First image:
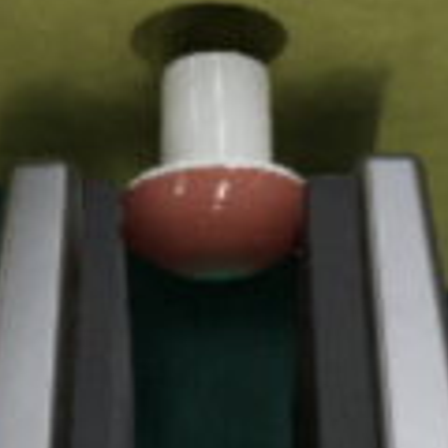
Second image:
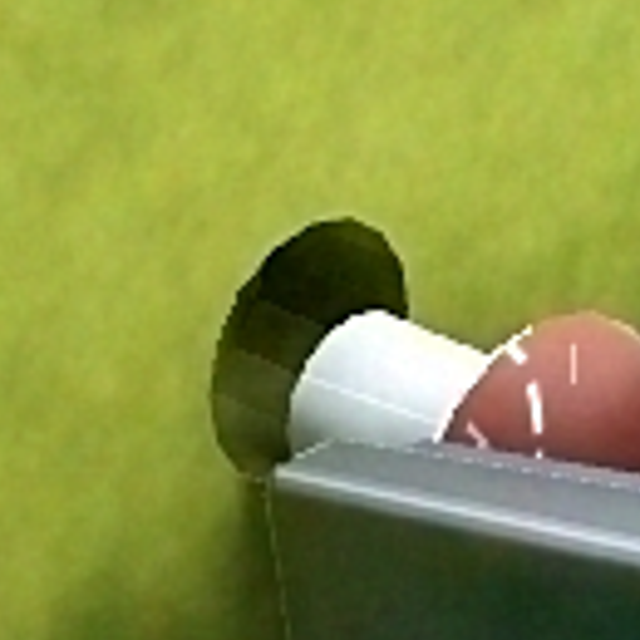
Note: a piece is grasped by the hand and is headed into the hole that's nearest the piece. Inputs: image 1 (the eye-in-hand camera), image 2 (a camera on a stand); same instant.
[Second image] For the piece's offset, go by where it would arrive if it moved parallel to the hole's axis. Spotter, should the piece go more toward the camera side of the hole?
Yes
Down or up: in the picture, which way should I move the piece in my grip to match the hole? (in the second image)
up
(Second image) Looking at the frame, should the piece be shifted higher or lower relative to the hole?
Higher
